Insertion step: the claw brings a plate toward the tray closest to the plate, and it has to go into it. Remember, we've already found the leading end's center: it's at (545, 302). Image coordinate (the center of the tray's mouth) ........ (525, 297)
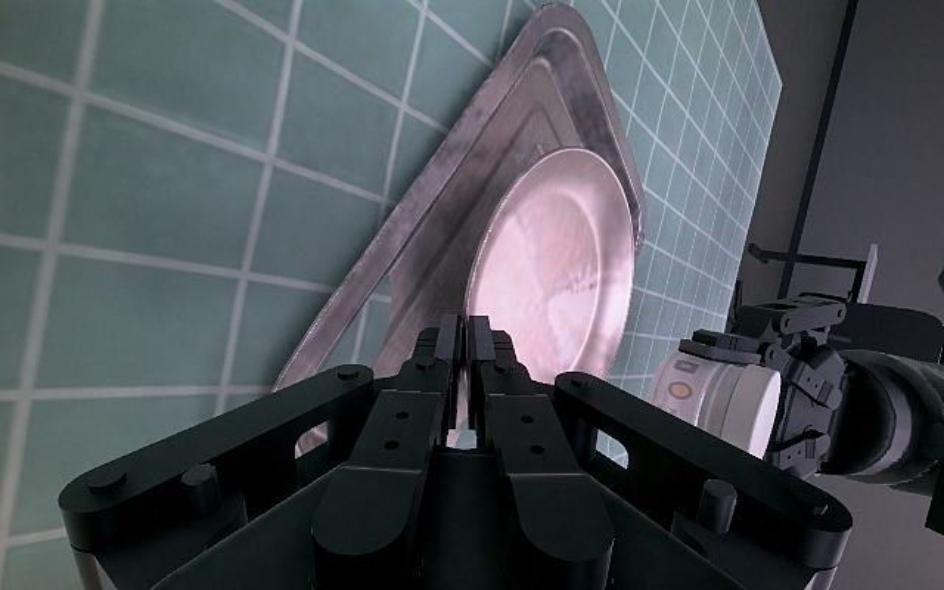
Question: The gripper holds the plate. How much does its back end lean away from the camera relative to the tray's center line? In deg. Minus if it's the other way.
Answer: 0.9
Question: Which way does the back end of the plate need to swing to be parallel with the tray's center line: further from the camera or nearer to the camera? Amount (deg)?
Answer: Nearer, 0.9°
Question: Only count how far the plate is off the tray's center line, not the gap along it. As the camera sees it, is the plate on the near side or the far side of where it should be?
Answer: the near side
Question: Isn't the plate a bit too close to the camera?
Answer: Yes
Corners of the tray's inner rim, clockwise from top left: (564, 8), (643, 228), (492, 541), (263, 450)
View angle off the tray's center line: 55.0°
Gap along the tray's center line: 21.1 mm
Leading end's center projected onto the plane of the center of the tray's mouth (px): (510, 294)
